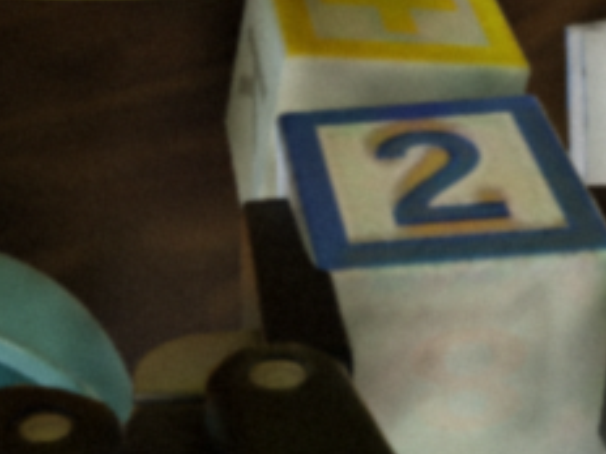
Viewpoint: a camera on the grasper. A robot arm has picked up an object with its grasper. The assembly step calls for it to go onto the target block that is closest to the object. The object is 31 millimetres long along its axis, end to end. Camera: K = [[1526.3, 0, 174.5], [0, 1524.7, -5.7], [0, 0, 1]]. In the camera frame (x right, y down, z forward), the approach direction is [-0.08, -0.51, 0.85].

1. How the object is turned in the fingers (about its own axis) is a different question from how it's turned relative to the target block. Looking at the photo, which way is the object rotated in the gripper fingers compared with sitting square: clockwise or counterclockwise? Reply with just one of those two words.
counterclockwise

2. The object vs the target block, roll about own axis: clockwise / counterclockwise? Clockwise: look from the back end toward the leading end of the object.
Counterclockwise

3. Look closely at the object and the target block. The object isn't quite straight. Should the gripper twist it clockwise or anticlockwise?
clockwise

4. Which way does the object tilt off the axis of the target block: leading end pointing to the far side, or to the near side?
Far side

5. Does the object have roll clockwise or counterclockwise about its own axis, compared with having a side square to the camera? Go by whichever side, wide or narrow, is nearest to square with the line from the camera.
Clockwise

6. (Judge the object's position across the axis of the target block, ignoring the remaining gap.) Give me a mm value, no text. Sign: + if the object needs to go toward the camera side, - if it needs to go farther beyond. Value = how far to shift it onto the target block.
2

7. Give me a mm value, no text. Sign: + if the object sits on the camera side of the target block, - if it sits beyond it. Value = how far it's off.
-2
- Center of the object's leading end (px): (405, 210)
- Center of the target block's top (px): (386, 164)
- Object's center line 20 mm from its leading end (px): (441, 318)
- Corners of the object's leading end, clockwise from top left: (273, 109), (537, 87), (527, 303), (282, 324)
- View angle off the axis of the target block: 39°
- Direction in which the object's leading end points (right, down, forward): [-0.05, -0.44, 0.90]
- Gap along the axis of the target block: 6 mm
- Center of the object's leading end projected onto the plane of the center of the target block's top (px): (394, 177)
